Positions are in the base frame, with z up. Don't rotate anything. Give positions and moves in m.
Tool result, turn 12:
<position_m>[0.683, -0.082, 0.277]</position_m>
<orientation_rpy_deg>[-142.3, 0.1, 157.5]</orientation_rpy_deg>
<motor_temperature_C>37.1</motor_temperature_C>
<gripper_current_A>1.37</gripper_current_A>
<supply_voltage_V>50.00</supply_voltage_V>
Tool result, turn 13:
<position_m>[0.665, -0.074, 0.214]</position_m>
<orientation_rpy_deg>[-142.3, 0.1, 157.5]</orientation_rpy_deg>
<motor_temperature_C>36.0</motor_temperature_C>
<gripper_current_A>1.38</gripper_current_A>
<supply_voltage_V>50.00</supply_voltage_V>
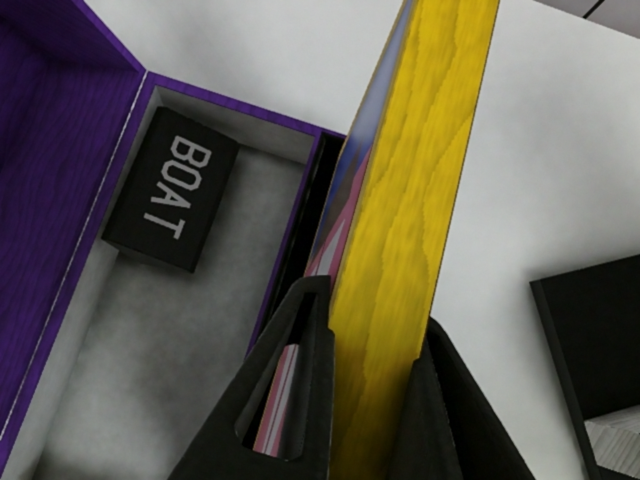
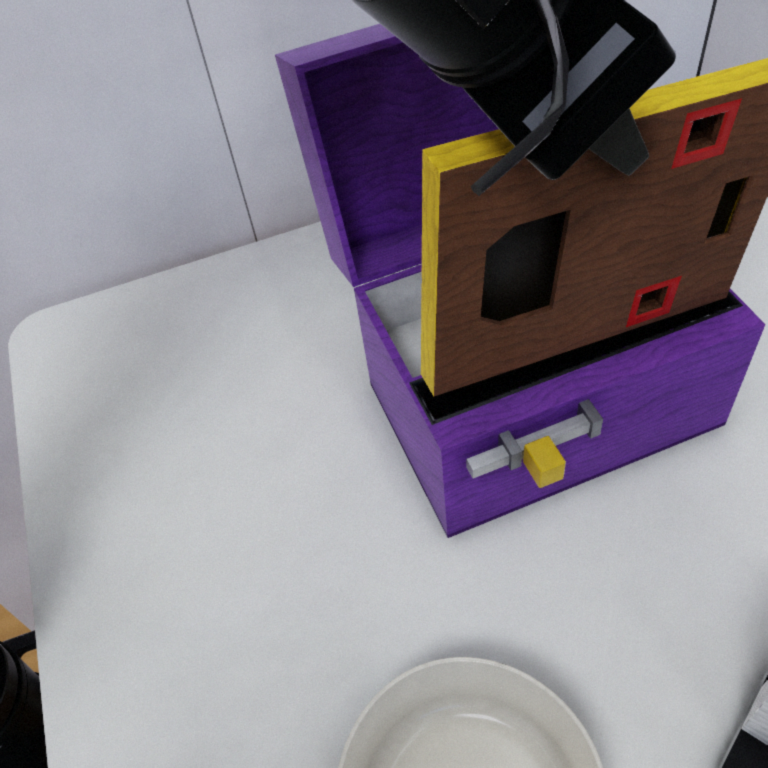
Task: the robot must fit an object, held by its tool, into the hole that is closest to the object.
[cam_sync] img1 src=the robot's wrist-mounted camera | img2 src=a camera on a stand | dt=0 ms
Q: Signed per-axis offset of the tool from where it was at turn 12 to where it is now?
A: [-0.018, 0.008, -0.063]
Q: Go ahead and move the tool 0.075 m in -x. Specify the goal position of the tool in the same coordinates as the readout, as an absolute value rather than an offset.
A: [0.590, -0.074, 0.214]
